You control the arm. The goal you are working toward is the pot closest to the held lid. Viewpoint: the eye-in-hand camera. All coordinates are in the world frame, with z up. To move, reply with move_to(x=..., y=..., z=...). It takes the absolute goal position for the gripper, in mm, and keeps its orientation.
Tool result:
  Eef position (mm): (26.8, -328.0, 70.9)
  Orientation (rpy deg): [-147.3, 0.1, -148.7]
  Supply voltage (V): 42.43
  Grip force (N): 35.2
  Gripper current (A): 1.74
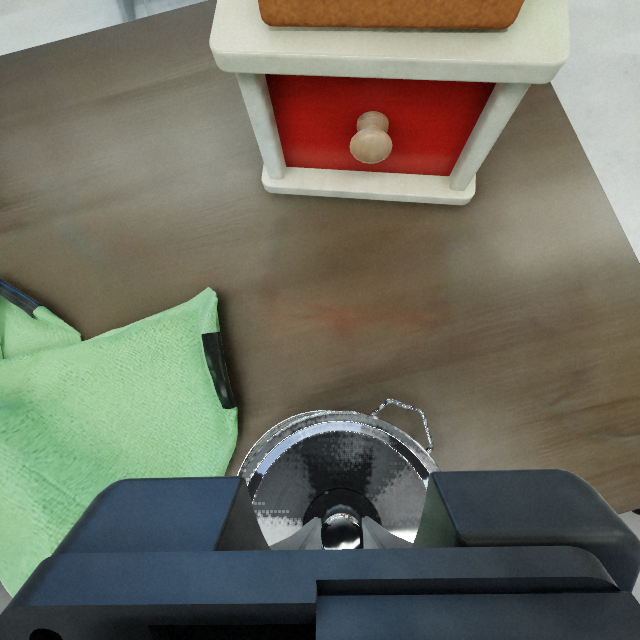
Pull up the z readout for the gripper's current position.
70.9 mm
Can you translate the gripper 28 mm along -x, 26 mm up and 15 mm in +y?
move_to(x=-1.2, y=-313.0, z=96.9)
